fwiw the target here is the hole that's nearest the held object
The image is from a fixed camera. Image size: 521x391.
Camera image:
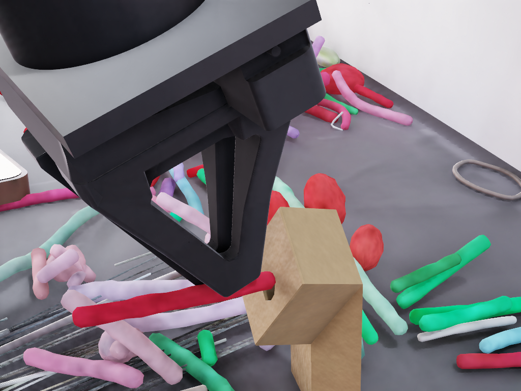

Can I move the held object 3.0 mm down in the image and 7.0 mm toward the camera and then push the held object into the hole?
No. That move goes the wrong way. Tilt the held object's rear end 10° up in the image and 4° away from the camera, pivoting on its leading end. Move the held object 3.0 mm down in the image and 7.0 mm away from the camera. Then slide it straight in.
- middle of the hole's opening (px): (268, 287)
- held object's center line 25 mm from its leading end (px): (208, 291)
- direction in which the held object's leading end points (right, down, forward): [0.85, -0.12, 0.52]
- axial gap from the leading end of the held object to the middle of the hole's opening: 1.9 mm
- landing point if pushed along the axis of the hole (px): (278, 279)
